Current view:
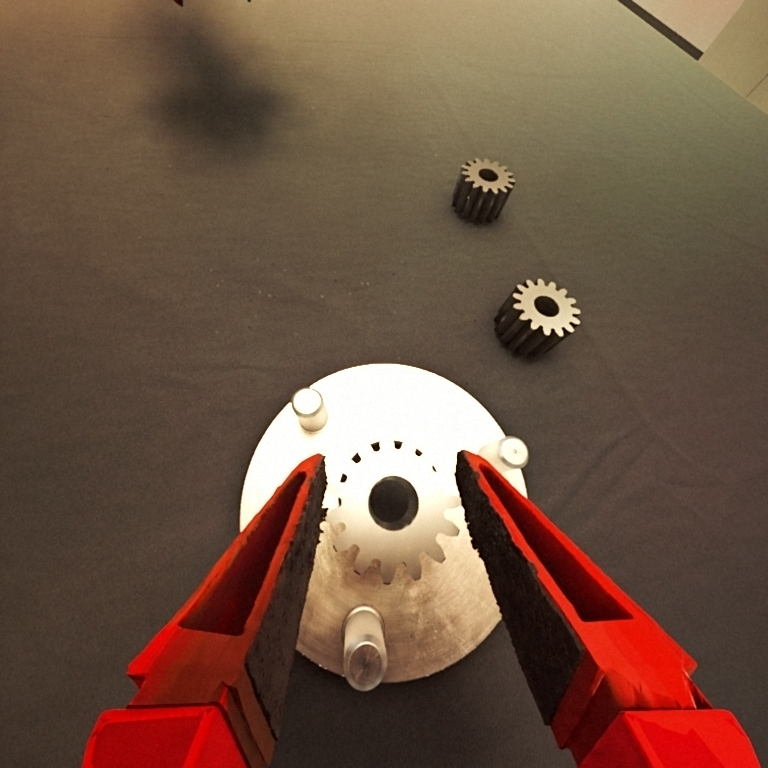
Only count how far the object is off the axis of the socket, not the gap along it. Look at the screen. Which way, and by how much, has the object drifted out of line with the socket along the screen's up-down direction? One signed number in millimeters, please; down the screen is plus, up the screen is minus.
+3.9 mm
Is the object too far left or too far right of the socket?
left
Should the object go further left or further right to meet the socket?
right
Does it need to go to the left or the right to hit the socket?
right
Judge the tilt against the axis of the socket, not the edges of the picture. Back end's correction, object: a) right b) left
a
